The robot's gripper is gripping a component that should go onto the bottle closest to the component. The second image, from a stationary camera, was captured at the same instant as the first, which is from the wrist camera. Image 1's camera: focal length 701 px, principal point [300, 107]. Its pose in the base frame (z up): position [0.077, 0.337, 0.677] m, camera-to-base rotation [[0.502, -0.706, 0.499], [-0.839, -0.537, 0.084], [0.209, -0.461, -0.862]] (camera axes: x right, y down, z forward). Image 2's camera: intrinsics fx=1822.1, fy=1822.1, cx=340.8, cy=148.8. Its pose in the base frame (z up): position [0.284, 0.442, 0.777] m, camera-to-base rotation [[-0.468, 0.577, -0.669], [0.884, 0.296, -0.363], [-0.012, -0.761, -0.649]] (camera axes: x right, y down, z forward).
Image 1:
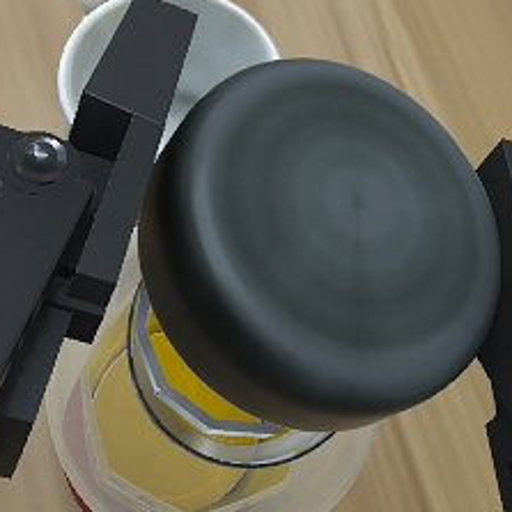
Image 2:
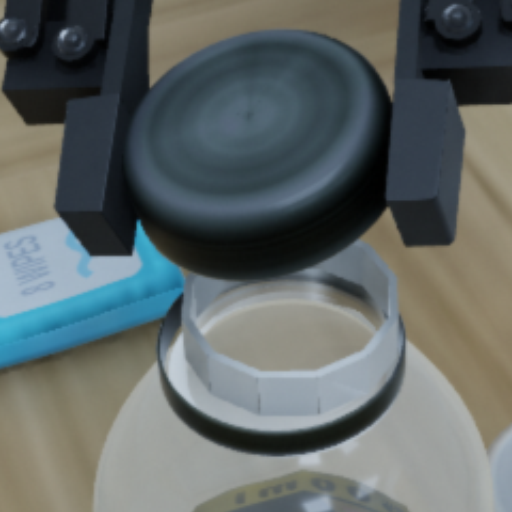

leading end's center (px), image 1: [307, 246]
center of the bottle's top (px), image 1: [255, 308]
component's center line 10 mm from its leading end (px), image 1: [346, 213]
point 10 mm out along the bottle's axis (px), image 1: [266, 292]
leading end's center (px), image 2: [271, 174]
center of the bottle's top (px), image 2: [289, 297]
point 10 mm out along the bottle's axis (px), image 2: [287, 252]
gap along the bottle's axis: 28 mm
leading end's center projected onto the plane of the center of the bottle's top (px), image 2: [277, 305]
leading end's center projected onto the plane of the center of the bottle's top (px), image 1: [268, 298]
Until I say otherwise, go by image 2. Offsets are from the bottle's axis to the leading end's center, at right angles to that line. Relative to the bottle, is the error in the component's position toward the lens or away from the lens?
Toward the lens
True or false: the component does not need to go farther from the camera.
False
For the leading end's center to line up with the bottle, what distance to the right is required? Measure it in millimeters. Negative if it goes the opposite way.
+2
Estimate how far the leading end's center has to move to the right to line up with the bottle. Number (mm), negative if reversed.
+2
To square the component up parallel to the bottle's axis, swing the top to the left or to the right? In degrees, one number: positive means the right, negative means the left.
+13
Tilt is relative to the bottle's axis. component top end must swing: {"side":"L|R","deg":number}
{"side":"R","deg":13}
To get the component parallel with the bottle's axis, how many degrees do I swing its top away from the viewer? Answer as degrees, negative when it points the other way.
+5
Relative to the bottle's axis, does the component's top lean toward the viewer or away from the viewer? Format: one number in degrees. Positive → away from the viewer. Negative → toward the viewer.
-5
